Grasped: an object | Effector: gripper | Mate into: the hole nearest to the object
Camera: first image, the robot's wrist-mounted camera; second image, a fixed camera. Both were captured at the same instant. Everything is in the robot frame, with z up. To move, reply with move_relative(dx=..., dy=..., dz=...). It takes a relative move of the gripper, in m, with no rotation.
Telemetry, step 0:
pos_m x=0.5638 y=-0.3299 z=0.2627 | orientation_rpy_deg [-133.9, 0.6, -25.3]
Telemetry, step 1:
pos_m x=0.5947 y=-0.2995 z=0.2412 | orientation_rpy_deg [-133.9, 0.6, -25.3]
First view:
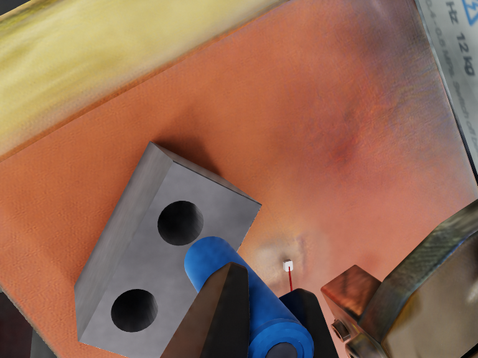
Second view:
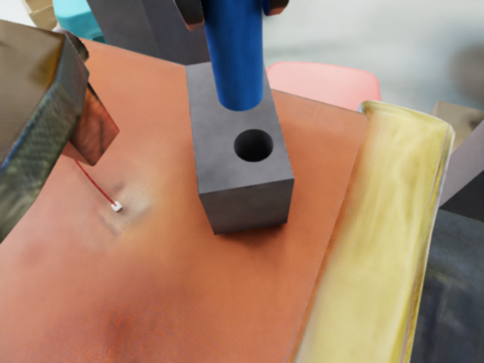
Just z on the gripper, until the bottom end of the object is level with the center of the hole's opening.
move_relative(dx=0.0000, dy=0.0000, dz=-0.0260)
